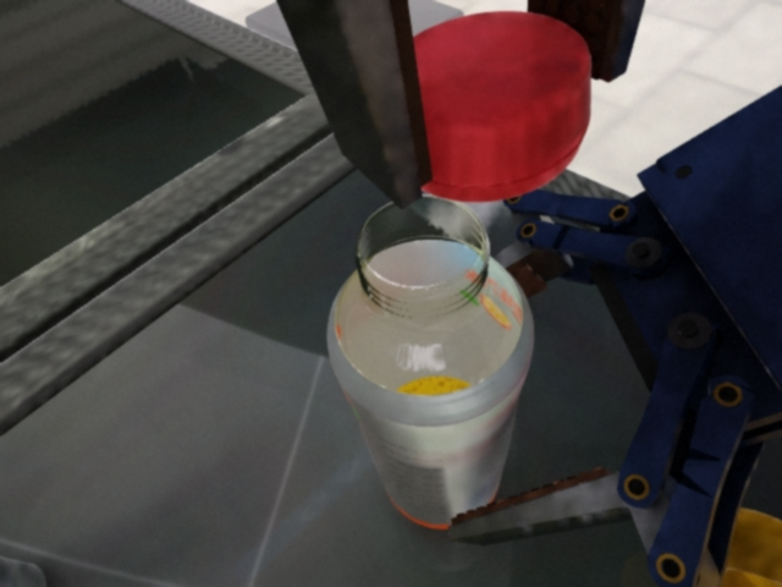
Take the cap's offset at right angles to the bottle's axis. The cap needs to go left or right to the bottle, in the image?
Left

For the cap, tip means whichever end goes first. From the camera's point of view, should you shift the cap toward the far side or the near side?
The near side

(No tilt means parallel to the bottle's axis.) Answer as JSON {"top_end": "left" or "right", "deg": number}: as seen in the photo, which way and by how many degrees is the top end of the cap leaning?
{"top_end": "left", "deg": 4.4}

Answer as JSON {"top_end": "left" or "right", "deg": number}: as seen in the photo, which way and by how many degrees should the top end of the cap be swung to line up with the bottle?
{"top_end": "right", "deg": 4.4}
